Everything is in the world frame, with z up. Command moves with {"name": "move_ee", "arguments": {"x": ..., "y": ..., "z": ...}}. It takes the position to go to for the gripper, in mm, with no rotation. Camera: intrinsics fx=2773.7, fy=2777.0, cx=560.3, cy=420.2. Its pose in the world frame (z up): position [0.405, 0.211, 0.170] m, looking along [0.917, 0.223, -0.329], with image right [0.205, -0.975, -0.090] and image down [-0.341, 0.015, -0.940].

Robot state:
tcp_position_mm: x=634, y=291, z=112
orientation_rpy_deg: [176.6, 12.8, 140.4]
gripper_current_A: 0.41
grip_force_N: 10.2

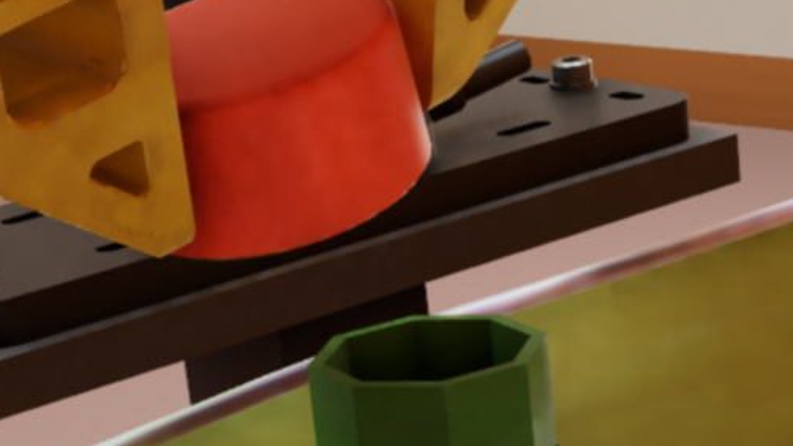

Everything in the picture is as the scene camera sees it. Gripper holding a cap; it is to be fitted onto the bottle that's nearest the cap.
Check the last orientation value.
[176.6, 12.8, 140.4]
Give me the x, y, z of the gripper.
x=634, y=291, z=112
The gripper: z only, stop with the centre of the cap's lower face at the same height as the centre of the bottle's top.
{"name": "move_ee", "arguments": {"x": 634, "y": 291, "z": 95}}
